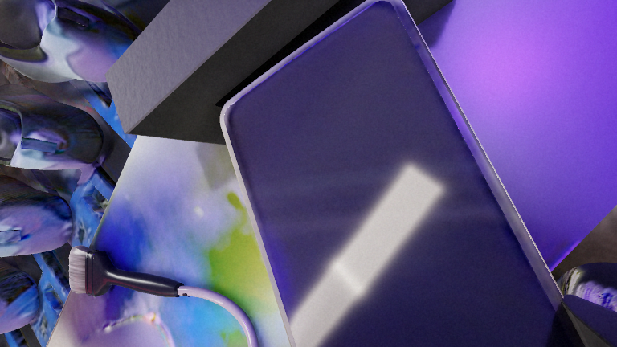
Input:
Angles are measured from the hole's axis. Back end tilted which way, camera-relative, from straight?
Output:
Toward the camera.
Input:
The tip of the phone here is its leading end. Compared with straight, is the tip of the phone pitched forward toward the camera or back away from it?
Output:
The tip is pitched back away from the camera.
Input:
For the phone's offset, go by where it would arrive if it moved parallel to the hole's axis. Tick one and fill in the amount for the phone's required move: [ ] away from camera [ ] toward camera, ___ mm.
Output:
Away from camera, 1.5 mm
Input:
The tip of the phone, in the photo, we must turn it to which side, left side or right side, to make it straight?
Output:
left
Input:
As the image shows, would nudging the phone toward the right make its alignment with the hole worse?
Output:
No
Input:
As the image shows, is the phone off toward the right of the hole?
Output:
No
